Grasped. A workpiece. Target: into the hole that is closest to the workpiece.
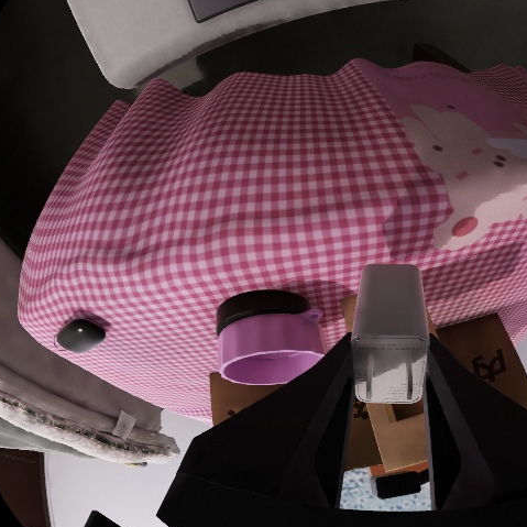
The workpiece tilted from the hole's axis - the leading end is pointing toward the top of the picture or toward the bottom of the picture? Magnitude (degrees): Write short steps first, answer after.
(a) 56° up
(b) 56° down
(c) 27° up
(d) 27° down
Leading end at (389, 363)
30 mm back along its center line: (390, 314)
If it were straight, that would be at (373, 346)
The difference has a component of 34.5 px toward the top of the picture
At about 2.5 px/mm, that's 34.5 / 2.5 = 13.8 mm
Its back end leans asin(13.8 / 30) = 27° that way, so its leading end points toward the bottom of the picture
=> d
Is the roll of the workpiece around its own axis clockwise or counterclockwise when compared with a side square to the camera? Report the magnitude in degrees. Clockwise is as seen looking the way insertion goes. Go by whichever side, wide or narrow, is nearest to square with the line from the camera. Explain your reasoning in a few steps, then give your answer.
Across its leading end, its midline runs from (363, 362) to (414, 363)
Square to the camera, that would run from (363, 362) to (414, 363)
So it's rolled about 0°
=> 0°
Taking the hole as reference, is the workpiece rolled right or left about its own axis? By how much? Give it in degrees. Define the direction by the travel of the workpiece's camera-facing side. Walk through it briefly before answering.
Across its leading end, its midline runs from (363, 362) to (414, 363)
Matched to the hole, that would run from (364, 367) to (413, 358)
So it's rolled about 15° left
=> Left, 15°
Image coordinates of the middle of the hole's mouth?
(403, 375)
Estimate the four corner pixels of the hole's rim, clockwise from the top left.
(367, 345), (415, 328), (442, 406), (389, 423)
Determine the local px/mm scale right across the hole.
1.8
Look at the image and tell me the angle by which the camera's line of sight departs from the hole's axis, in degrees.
13°
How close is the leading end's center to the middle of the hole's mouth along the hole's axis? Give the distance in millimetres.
Hard to tell from nearly end-on: about 22 to 40 mm. A side view would settle it.
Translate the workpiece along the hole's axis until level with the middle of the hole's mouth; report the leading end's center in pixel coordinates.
(400, 374)
